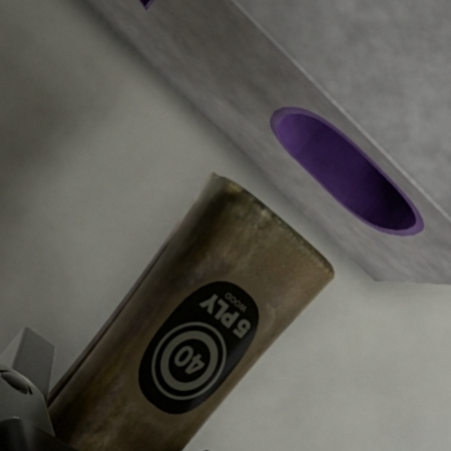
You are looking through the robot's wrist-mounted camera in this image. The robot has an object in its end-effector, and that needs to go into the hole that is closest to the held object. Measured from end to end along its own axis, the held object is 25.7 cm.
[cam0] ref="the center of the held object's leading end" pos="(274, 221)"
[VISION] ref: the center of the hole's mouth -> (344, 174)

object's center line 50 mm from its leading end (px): (109, 421)
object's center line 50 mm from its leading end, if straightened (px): (108, 422)
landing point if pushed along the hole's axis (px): (340, 141)
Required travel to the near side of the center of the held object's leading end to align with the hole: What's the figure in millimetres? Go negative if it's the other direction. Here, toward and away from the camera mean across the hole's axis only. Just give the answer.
-14.3
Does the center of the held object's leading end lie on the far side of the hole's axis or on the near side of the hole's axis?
near side
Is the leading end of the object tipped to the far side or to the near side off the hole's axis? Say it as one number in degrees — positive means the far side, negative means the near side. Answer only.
-6
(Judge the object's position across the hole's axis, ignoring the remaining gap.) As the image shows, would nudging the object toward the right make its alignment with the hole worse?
No
